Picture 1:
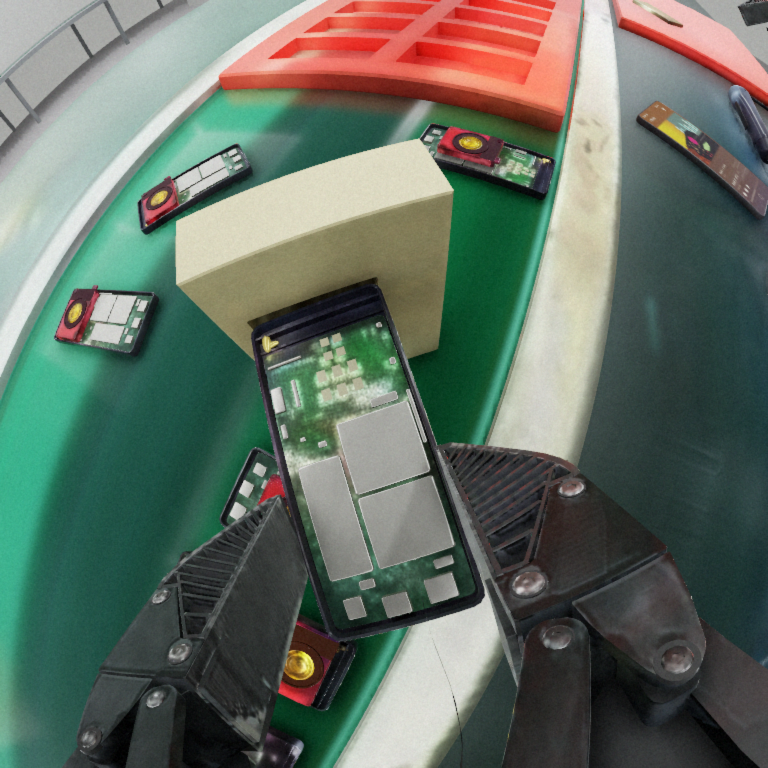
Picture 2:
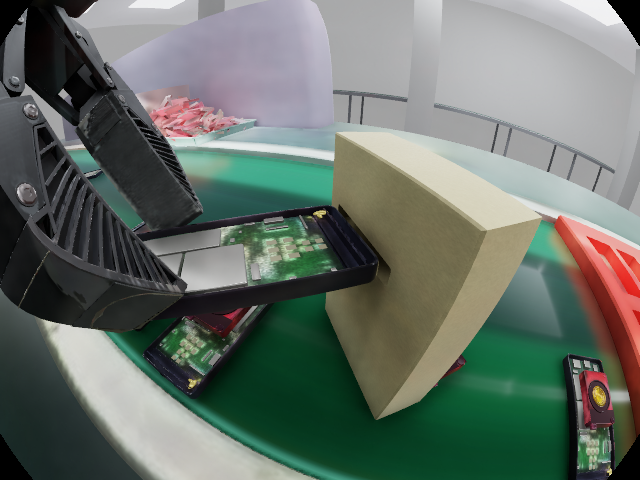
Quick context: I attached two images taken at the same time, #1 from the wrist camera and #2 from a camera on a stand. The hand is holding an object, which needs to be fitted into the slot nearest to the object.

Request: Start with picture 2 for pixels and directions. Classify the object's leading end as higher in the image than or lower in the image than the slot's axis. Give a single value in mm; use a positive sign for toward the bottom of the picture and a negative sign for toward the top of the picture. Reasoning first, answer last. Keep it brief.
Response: Leading end at (353, 236), slot at (359, 239)
Gap along the axis ≈ 3.3 mm
Pushed straight in, it lands at (360, 235)
Its miss has a component of 4.0 px toward the top of the picture
Scale that way ≈ 2.38 px/mm
Offset = 4.0 / 2.38 = 1.7 mm
Answer: -1.7
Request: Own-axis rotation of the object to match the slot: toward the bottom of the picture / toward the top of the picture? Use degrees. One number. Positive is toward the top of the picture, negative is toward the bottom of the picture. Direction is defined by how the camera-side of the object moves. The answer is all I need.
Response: -3
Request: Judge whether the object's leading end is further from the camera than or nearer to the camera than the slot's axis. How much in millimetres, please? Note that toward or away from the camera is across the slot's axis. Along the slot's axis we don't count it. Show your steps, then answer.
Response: Picture 2: leading end at (353, 236), slot at (359, 239)
Picture 1: leading end at (314, 308), slot at (313, 304)
Let g be the gap along the axis, d the offset away from picture 2's camera, and s the offset downward in picture 2
s ≈ -1.7 mm
In picture 2 it looks 2.3 mm out along the axis: 0.91 g + 0.41 d = 2.3
In picture 1 it looks 0.0 mm across the axis (right is positive): -0.73 d + 0.69 s = 0.0
Solving: g = 3.3 mm, d = -1.6 mm
Answer: nearer, 1.6 mm
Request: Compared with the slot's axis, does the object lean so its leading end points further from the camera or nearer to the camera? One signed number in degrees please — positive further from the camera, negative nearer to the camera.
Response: 0
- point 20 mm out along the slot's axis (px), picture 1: (326, 351)
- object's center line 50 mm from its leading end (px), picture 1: (352, 439)
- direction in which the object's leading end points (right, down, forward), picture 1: [-0.30, -0.90, 0.31]
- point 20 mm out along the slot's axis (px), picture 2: (314, 247)
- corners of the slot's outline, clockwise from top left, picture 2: (338, 203), (391, 269), (386, 288), (337, 219)
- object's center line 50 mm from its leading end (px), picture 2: (230, 256)
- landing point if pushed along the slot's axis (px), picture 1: (312, 301)
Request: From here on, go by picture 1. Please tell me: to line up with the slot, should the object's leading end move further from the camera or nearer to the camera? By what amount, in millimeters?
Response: further, 2.3 mm
